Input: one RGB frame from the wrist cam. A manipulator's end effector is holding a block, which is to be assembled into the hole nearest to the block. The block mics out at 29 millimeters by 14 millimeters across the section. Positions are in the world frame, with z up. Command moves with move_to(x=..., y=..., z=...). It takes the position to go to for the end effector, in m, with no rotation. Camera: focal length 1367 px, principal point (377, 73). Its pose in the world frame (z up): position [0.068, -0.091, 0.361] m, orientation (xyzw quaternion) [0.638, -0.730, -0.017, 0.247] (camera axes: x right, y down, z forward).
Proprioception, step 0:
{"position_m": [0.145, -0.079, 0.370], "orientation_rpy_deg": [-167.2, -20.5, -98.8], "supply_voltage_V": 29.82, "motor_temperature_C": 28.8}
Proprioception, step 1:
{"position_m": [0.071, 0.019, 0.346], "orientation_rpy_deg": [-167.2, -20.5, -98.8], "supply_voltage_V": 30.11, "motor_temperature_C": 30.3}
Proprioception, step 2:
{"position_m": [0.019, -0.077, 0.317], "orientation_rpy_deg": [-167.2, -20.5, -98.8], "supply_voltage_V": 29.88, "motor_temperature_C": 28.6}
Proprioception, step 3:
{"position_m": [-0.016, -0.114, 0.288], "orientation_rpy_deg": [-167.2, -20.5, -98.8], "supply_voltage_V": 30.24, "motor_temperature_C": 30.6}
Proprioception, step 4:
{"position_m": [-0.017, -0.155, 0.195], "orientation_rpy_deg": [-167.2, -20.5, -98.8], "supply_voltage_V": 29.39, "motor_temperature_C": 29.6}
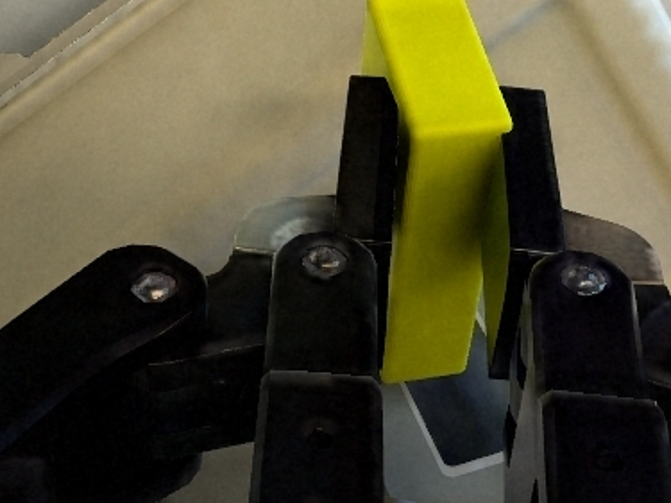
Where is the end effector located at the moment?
[-0.017, -0.155, 0.195]
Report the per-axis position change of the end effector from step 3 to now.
[-0.001, -0.041, -0.093]
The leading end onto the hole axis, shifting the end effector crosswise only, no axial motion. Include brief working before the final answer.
Now at [-0.017, -0.155, 0.195]
Move by [-0.005, -0.004, 0.013]
x: -0.017 - 0.005 = -0.022
y: -0.155 - 0.004 = -0.159
z: 0.195 + 0.013 = 0.208
Answer: move_to(x=-0.022, y=-0.159, z=0.208)
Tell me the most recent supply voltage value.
29.39 V
